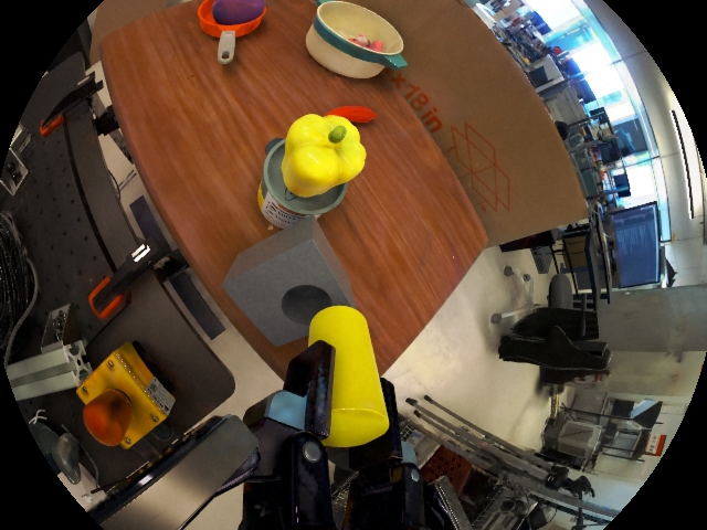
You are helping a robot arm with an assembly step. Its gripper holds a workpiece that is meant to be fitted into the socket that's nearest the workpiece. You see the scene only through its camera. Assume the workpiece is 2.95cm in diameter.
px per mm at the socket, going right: 1.6
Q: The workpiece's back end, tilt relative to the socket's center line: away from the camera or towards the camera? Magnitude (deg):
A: towards, 5 deg
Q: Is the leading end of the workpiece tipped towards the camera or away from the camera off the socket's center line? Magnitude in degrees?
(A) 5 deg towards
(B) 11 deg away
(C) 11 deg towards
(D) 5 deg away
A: D
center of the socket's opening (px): [306, 306]
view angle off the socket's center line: 39 deg
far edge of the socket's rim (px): [308, 324]
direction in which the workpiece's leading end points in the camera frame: [-0.09, -0.41, 0.91]
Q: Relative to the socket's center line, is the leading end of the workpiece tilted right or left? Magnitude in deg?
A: right, 3 deg
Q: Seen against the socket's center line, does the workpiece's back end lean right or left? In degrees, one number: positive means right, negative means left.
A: -3
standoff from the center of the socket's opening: 29.1 mm
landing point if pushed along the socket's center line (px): [334, 295]
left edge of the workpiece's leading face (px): [309, 329]
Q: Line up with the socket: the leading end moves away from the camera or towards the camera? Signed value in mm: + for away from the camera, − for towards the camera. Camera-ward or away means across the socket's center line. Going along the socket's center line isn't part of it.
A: 7.4
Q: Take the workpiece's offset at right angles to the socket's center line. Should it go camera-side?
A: No.
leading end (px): [338, 328]
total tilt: 6 deg
